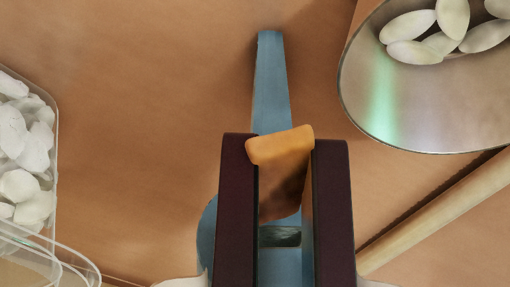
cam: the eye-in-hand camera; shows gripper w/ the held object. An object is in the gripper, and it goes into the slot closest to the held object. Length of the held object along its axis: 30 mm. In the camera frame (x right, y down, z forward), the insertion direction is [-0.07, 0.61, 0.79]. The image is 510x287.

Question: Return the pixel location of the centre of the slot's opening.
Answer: (276, 237)

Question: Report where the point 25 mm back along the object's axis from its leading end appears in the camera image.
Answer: (280, 152)

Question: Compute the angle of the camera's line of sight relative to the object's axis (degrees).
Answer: 26.9°

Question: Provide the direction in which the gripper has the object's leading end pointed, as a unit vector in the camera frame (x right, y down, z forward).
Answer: [-0.04, 0.55, 0.83]

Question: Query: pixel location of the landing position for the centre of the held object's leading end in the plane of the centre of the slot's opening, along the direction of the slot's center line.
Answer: (267, 244)

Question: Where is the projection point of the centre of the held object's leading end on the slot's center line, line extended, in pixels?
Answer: (281, 207)

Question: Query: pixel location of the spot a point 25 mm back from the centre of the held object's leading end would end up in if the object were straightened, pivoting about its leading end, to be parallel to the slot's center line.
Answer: (284, 144)

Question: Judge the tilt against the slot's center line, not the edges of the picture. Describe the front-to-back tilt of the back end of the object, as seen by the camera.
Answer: Leaning toward the camera

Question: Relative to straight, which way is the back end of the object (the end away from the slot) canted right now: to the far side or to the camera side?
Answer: Camera side

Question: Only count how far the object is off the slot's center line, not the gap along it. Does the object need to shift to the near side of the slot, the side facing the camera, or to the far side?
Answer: far

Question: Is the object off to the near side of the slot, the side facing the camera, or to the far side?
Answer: near
